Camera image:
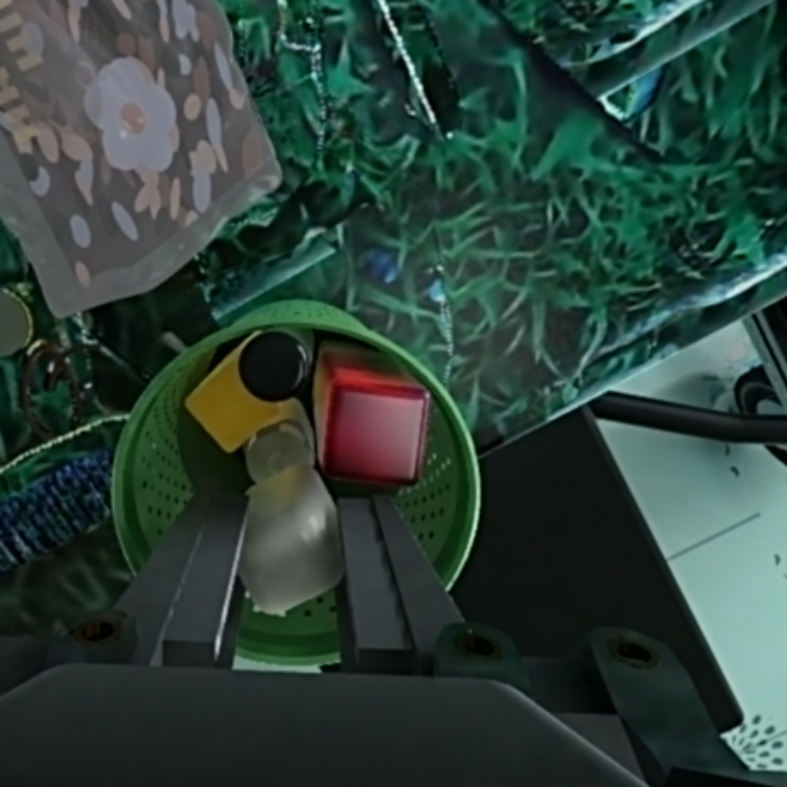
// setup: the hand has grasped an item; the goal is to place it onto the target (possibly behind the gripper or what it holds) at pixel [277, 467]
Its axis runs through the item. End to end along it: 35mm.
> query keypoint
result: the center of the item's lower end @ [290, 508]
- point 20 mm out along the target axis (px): [275, 491]
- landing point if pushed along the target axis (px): [292, 467]

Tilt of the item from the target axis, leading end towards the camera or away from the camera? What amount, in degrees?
away, 3 degrees
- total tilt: 3 degrees
